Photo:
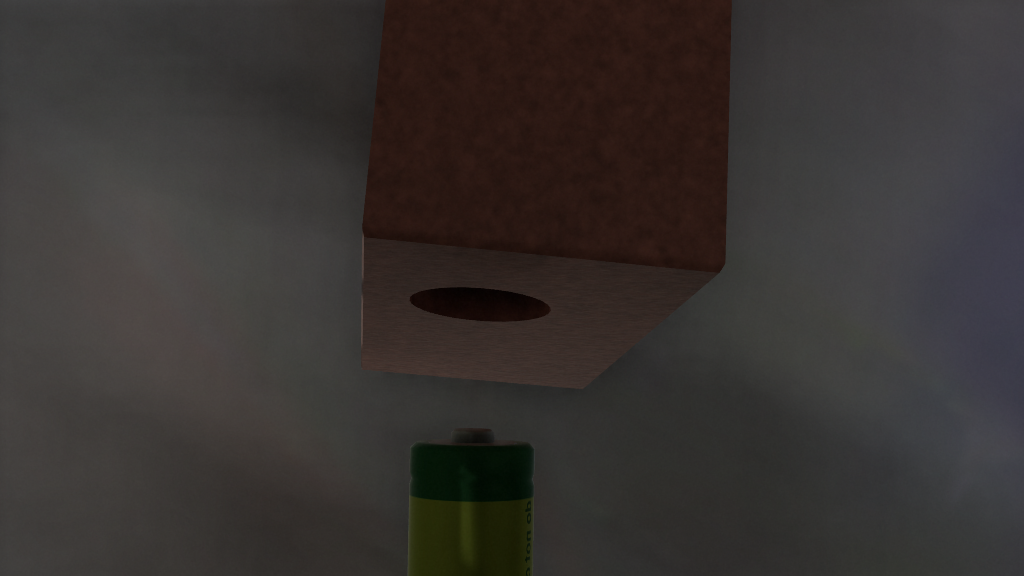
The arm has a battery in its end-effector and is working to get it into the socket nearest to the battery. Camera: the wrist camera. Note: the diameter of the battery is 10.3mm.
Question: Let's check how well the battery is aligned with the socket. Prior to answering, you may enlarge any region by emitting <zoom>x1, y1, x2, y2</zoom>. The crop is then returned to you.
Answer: <zoom>260, 96, 740, 576</zoom>
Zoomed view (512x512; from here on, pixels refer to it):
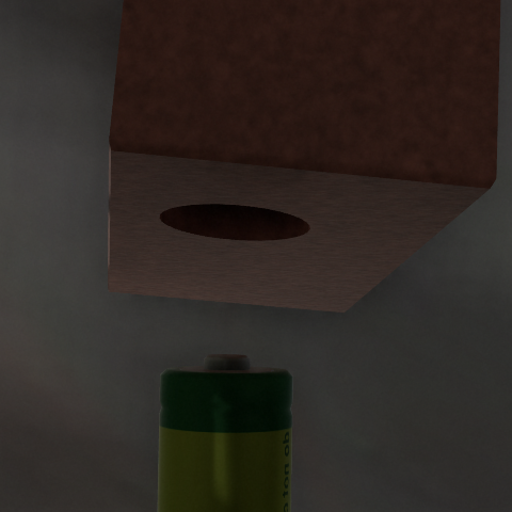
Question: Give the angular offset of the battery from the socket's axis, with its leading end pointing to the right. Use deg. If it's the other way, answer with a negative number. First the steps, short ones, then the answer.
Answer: Leading end at [227, 355]
10 mm back along its center line: [224, 485]
If it were straight, that would be at [217, 487]
The difference has a component of 7.7 px to the right
At about 13.1 px/mm, that's 7.7 / 13.1 = 0.6 mm
Its back end leans asin(0.6 / 10) = 3° that way, so its leading end points to the left
=> -3
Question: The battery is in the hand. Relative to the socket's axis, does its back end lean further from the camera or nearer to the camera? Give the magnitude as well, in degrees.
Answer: 11° further
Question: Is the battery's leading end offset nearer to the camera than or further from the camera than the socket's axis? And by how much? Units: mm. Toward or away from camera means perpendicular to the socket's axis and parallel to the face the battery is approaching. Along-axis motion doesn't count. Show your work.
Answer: Leading end at [227, 355], socket at [234, 223]
Gap along the axis ≈ 9.4 mm
Pushed straight in, it lands at [236, 237]
Its miss has a component of 13.9 px further from the camera
Scale that way ≈ 2.9 px/mm
Offset = 13.9 / 2.9 = 4.8 mm
=> 4.8 mm further
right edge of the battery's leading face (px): [292, 356]
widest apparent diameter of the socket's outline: 151 px
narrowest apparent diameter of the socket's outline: 35 px
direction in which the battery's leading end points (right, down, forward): [0.02, -1.00, 0.06]
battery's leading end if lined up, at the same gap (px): [225, 346]
